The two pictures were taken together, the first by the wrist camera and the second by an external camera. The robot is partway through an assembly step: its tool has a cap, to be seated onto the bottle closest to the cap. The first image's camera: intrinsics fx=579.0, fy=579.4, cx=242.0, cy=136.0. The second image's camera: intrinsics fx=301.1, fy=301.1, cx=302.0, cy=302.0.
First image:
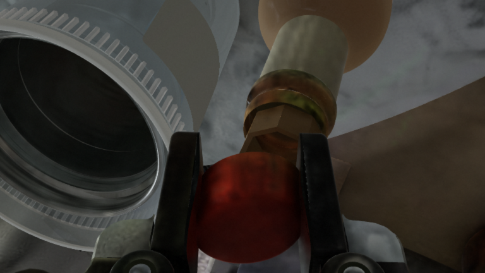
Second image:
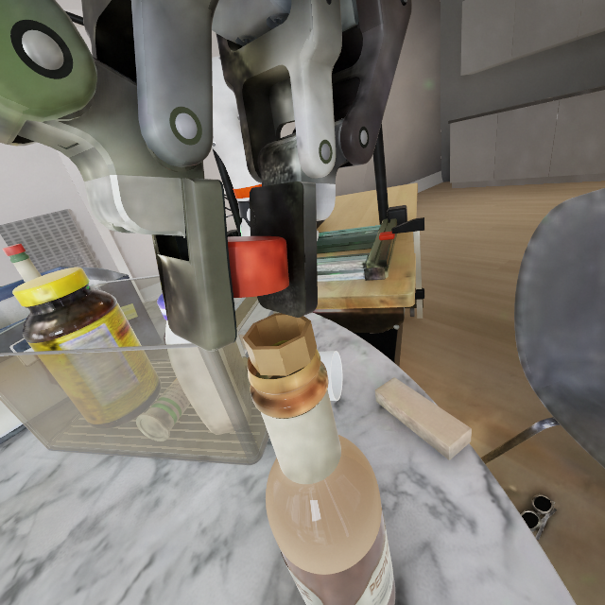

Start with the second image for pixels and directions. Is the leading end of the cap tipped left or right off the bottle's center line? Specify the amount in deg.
13° left

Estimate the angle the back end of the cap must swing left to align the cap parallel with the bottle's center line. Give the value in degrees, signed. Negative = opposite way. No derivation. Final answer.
13

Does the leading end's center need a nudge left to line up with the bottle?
no

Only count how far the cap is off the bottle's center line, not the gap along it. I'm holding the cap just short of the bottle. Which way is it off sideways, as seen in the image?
Left.

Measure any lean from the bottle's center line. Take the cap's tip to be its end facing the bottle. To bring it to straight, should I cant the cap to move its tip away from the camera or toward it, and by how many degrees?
Tip away from the camera, 9°

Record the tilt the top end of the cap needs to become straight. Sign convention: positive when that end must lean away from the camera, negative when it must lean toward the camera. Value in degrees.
-9°
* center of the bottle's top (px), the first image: [278, 158]
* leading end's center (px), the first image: [249, 189]
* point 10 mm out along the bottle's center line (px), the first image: [269, 184]
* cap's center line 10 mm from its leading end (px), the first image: [250, 220]
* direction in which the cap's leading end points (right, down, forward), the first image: [-0.01, -0.64, 0.77]
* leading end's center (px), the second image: [246, 286]
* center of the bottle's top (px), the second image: [276, 329]
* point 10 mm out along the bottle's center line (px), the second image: [268, 300]
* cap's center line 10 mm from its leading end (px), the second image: [243, 250]
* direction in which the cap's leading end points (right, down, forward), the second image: [0.02, 0.96, 0.27]
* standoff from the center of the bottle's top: 15.8 mm
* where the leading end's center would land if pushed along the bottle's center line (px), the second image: [261, 333]
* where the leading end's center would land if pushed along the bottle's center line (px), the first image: [264, 147]
